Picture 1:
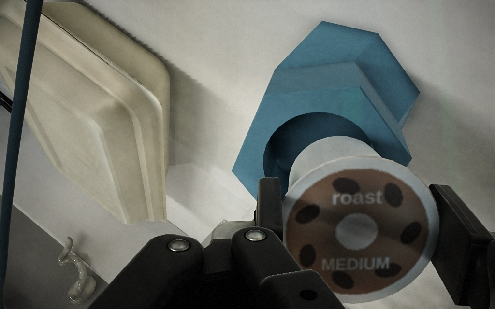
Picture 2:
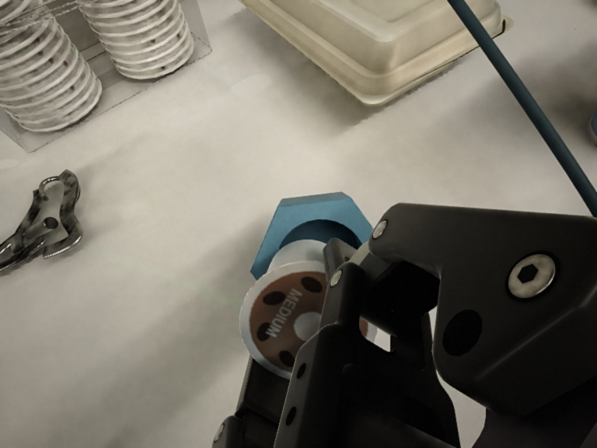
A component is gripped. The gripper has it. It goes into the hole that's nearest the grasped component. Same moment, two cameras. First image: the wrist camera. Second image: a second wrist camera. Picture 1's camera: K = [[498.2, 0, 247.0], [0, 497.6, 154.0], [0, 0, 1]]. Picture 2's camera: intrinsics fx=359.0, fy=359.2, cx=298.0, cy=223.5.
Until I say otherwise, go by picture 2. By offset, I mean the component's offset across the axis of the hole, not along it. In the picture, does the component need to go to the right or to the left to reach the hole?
It needs to go to the right.
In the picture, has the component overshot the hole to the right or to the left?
It has overshot to the left.
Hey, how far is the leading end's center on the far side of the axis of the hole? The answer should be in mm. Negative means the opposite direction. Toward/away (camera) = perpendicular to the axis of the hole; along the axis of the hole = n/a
3.0
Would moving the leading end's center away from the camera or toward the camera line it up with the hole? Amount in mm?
toward, 3.0 mm
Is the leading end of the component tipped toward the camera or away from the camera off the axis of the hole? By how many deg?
toward, 8 degrees
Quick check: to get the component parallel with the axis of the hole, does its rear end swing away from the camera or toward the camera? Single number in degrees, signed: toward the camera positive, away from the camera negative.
8
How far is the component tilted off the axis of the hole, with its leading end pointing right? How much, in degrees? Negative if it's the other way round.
1
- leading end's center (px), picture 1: (335, 179)
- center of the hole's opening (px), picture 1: (318, 165)
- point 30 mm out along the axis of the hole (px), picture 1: (316, 202)
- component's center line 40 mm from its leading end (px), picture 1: (354, 228)
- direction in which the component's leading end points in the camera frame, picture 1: [0.02, -0.34, 0.94]
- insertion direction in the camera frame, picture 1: [0.15, -0.40, 0.91]
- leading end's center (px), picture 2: (307, 274)
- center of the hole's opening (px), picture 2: (321, 263)
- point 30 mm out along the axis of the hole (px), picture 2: (325, 283)
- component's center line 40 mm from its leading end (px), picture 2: (308, 319)
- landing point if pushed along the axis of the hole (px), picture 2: (307, 271)
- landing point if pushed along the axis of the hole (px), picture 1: (335, 175)
